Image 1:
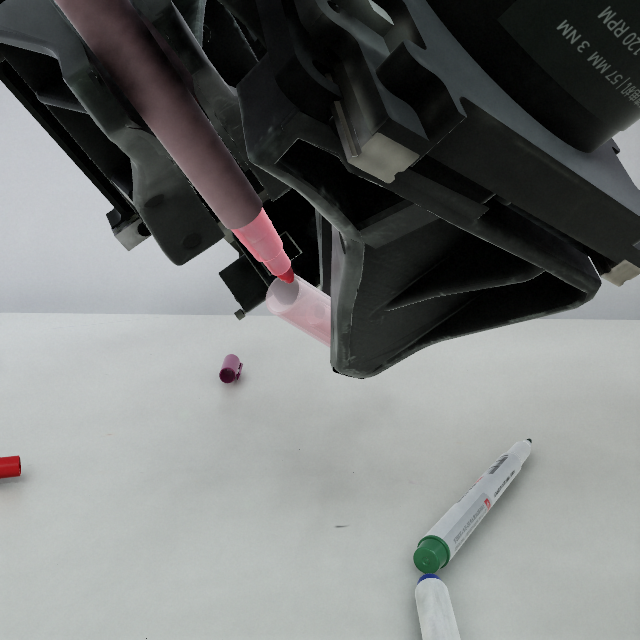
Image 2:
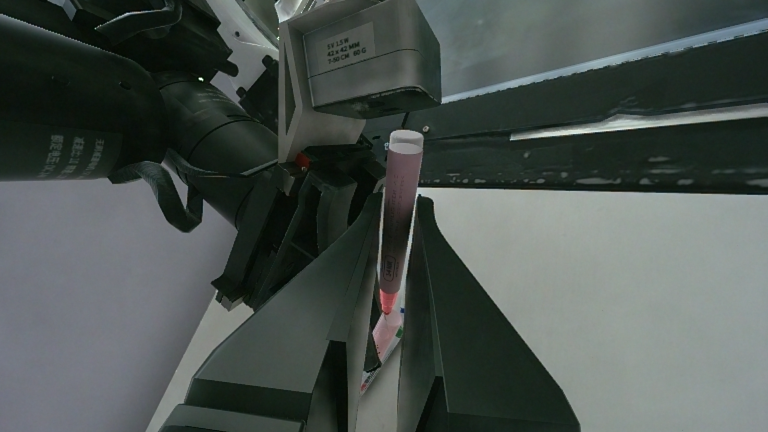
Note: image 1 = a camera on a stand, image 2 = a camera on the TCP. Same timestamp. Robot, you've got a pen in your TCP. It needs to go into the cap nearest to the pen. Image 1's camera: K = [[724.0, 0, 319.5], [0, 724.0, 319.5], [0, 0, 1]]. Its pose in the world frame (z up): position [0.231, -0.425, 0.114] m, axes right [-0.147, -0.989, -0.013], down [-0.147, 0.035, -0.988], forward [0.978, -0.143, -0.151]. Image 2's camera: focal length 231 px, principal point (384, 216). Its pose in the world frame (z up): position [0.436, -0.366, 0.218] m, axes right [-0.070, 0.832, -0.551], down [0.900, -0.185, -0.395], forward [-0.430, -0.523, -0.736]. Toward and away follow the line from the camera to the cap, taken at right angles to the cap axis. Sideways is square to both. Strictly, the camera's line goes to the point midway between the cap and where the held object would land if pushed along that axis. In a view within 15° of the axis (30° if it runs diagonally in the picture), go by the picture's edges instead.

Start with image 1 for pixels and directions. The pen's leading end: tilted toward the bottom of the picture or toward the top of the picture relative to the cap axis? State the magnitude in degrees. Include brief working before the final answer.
Leading end at (291, 281)
50 mm back along its center line: (191, 139)
If it were straight, that would be at (158, 194)
The difference has a component of 65.3 px toward the top of the picture
At about 4.41 px/mm, that's 65.3 / 4.41 = 14.8 mm
Its rear end leans asin(14.8 / 50) = 17° that way, so its leading end points toward the bottom of the picture
Final answer: down, 17°

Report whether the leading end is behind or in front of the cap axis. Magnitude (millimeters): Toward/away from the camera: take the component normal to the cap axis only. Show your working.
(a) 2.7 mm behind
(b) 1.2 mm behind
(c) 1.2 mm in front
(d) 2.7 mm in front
Image 1: leading end at (291, 281), cap at (283, 293)
Image 2: leading end at (386, 314), cap at (392, 317)
Let g be the gap along the axis, d the offset away from image 1's camera, and s the offset downward in image 1
s ≈ -4.1 mm
In image 1 it looks -0.3 mm out along the axis: 0.71 g + 0.7 d + 0.01 s = -0.3
In image 2 it looks -0.5 mm out along the axis: 0.7 g - 0.58 d + 0.43 s = -0.5
Solving: g = 0.8 mm, d = -1.2 mm
Final answer: c
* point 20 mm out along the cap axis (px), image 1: (236, 264)
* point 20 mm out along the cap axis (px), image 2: (404, 293)
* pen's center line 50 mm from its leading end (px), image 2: (393, 253)
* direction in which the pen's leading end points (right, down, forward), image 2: [-0.06, 0.81, 0.58]
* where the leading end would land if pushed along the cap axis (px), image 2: (385, 315)
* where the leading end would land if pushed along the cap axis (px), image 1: (293, 282)
